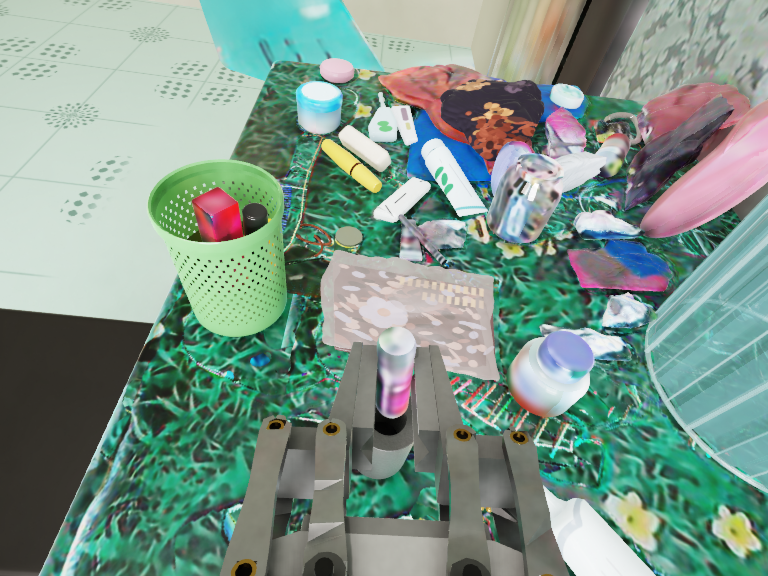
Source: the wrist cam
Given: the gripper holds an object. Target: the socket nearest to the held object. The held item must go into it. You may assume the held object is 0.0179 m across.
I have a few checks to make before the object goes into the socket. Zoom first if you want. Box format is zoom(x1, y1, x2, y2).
zoom(320, 340, 450, 470)
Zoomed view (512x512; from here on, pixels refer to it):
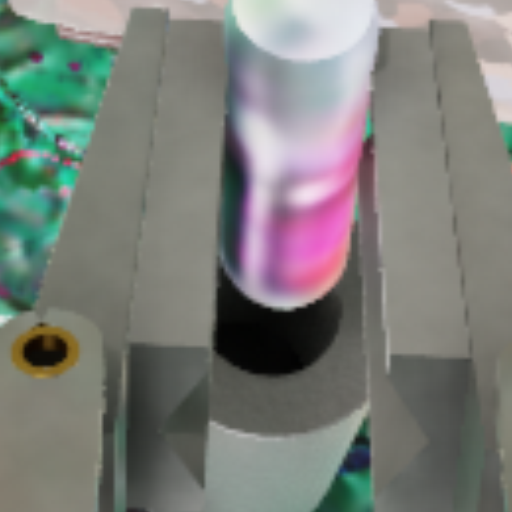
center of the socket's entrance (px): (268, 303)
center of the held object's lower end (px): (282, 255)
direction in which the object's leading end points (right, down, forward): [-0.03, 0.69, 0.72]
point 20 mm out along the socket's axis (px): (286, 247)
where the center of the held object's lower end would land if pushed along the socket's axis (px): (266, 305)
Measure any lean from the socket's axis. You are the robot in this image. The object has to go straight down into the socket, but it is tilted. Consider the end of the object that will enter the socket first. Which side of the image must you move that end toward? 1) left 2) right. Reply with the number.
1
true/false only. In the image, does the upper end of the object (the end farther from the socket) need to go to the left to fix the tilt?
false
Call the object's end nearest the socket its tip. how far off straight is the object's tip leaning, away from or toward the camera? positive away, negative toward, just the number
-3°
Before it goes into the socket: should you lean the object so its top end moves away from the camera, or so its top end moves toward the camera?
toward
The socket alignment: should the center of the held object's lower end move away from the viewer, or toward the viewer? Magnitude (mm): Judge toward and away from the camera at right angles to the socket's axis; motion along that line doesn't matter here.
away, 0.5 mm
